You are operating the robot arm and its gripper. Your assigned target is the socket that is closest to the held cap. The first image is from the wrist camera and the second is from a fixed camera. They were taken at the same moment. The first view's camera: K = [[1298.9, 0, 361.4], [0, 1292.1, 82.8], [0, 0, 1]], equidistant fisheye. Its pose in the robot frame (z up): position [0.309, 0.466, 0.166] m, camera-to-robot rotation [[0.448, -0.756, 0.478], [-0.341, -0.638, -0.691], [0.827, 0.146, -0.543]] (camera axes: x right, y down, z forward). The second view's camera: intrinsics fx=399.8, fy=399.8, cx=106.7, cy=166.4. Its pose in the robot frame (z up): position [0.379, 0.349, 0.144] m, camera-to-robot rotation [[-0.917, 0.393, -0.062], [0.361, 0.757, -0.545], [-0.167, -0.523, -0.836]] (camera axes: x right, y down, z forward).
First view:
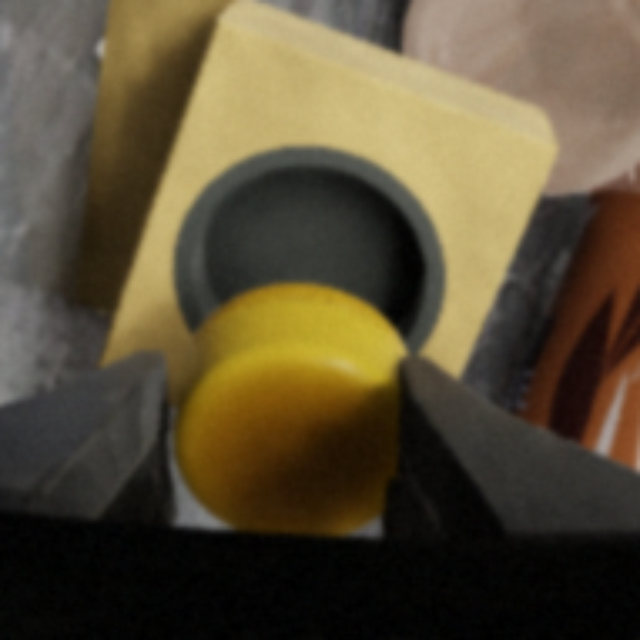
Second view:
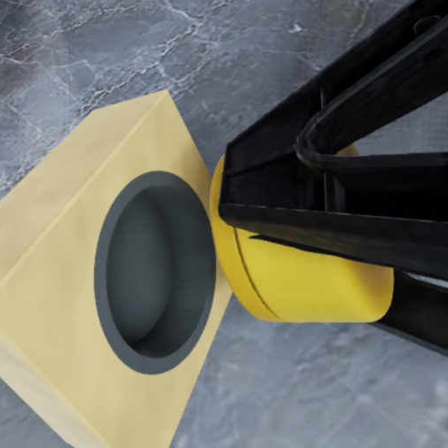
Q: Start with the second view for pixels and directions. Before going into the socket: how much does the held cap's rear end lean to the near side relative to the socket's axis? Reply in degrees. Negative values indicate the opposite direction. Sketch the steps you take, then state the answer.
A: Leading end at (257, 230)
10 mm back along its center line: (316, 222)
If it were straight, that would be at (317, 231)
The difference has a component of 0.6 px to the near side
At about 2.23 px/mm, that's 0.6 / 2.23 = 0.3 mm
Its rear end leans asin(0.3 / 10) = 2° that way, so its leading end points to the far side
Answer: 2
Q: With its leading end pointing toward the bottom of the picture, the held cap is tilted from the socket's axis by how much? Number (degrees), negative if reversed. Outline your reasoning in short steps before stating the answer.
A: Leading end at (257, 230)
10 mm back along its center line: (316, 222)
If it were straight, that would be at (317, 231)
The difference has a component of 8.8 px toward the top of the picture
At about 6.31 px/mm, that's 8.8 / 6.31 = 1.4 mm
Its rear end leans asin(1.4 / 10) = 8° that way, so its leading end points toward the bottom of the picture
Answer: 8
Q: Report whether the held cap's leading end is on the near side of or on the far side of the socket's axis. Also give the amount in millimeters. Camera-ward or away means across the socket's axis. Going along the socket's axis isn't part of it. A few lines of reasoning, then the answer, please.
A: The second view: leading end at (257, 230), socket at (165, 267)
The first view: leading end at (296, 384), socket at (308, 278)
Let g be the gap along the axis, d the offset away from the second view's camera, and s the offset downward in the second view
s ≈ -7.9 mm
In the second view it looks 15.6 mm out along the axis: 0.8 g + 0.6 d + 0.04 s = 15.6
In the first view it looks 2.0 mm across the axis (right is positive): -0.81 d - 0.58 s = 2.0
Solving: g = 17.5 mm, d = 3.2 mm
Answer: 3.2 mm to the far side
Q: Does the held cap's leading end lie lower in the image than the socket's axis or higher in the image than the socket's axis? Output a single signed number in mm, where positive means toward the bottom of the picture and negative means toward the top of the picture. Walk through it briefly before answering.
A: Leading end at (257, 230), socket at (165, 267)
Gap along the axis ≈ 17.5 mm
Pushed straight in, it lands at (175, 228)
Its miss has a component of 39.7 px toward the top of the picture
Scale that way ≈ 5.0 px/mm
Offset = 39.7 / 5.0 = 7.9 mm
Answer: -7.9
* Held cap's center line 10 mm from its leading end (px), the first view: (295, 425)
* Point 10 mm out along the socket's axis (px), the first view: (301, 303)
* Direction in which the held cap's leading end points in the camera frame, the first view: [-0.03, -0.32, 0.95]
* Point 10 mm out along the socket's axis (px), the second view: (209, 272)
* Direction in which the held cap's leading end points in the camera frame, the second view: [-0.69, 0.24, 0.69]
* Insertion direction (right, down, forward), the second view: [-0.70, 0.10, 0.70]
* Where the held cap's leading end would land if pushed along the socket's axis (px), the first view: (308, 333)
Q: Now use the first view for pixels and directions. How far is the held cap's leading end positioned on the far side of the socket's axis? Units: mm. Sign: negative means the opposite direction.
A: 8.3
